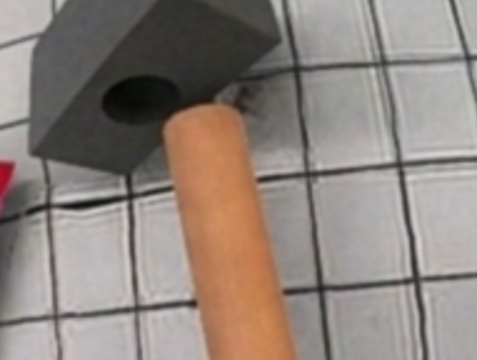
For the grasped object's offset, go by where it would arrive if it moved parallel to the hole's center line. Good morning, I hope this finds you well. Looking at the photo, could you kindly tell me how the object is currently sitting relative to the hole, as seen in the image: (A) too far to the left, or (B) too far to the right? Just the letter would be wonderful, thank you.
B

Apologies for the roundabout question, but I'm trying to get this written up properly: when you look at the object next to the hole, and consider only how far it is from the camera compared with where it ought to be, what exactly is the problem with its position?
It's too far from the camera

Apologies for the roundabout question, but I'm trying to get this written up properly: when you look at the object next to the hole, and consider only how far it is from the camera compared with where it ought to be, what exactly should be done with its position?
Move it closer to the camera

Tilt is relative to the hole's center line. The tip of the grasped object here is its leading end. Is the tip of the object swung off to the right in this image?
No.

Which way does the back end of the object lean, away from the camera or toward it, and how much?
Away from the camera, 8.5 degrees.
